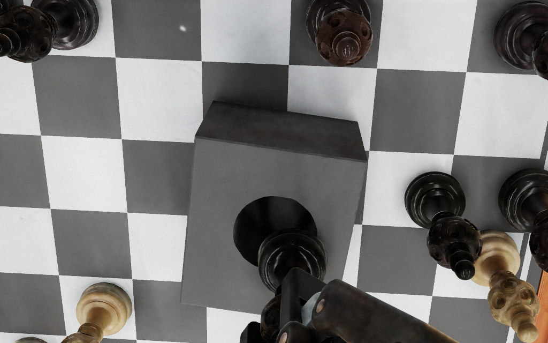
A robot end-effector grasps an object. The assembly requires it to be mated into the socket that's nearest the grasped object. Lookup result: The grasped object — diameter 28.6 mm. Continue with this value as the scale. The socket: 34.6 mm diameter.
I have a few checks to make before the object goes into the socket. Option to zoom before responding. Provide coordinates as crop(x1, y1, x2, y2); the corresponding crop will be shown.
crop(140, 133, 350, 343)
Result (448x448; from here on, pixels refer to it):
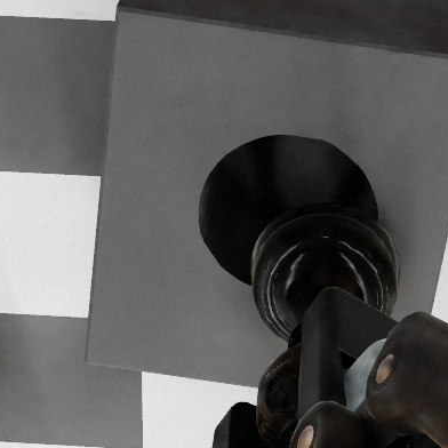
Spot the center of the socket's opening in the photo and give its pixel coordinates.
[288, 216]
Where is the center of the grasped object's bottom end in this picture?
[326, 267]
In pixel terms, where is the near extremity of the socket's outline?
[294, 133]
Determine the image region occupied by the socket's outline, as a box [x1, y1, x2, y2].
[198, 134, 378, 294]
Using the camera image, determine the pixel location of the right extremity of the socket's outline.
[380, 223]
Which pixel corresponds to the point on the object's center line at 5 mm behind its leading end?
[325, 280]
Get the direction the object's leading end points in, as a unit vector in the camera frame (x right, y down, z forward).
[0.06, -0.38, 0.92]
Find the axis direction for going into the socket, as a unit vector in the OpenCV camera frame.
[0.05, -0.38, 0.92]
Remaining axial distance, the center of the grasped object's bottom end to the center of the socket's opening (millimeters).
3.7 mm
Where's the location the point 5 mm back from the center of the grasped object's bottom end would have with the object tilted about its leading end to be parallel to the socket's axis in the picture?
[325, 280]
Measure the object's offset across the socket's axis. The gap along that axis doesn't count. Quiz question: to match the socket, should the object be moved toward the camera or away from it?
Toward it
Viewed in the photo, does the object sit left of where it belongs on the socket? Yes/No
No
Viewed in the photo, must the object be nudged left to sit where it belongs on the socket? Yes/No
Yes
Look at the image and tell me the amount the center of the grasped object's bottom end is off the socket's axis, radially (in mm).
11.4
